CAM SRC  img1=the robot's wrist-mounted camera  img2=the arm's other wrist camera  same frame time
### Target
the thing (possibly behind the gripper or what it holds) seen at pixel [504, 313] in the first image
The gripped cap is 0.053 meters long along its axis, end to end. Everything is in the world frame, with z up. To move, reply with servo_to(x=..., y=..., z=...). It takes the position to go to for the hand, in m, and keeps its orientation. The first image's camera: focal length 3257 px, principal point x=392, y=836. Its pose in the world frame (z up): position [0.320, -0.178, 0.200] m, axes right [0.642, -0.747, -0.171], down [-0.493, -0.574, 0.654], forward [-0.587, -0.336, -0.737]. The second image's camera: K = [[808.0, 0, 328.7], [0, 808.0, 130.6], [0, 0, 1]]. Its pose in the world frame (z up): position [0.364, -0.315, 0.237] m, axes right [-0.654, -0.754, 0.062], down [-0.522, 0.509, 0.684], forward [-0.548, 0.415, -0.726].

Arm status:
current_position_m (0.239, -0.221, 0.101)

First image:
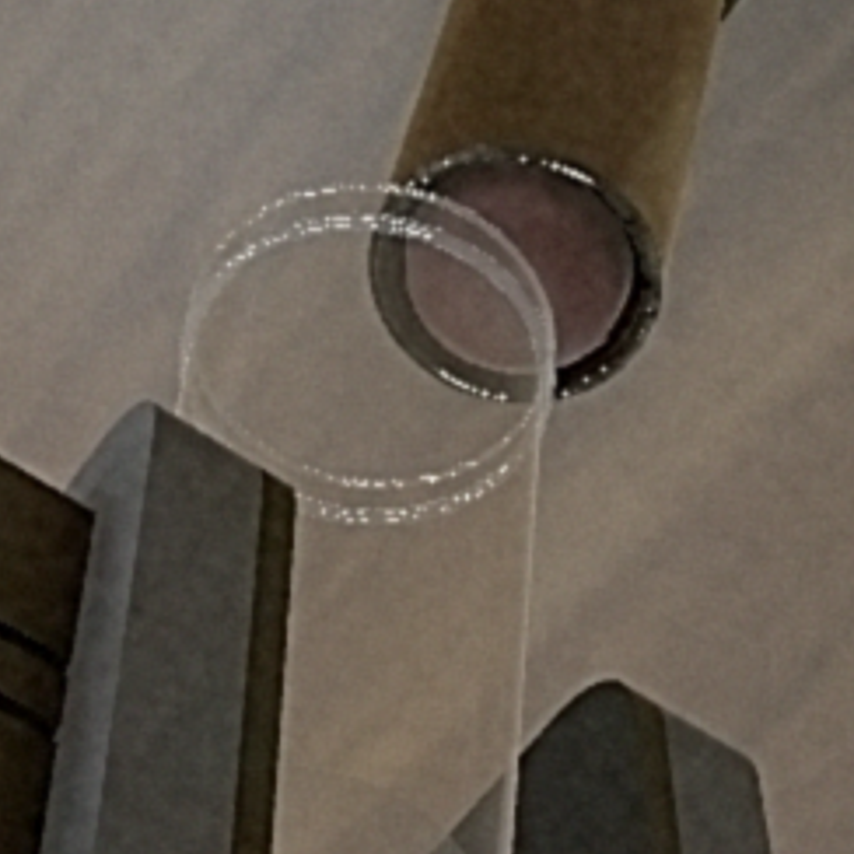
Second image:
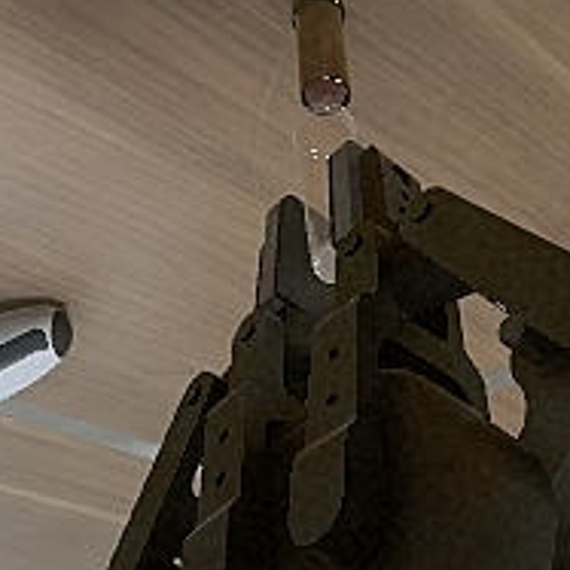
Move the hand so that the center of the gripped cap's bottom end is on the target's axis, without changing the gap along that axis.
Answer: servo_to(x=0.243, y=-0.226, z=0.101)
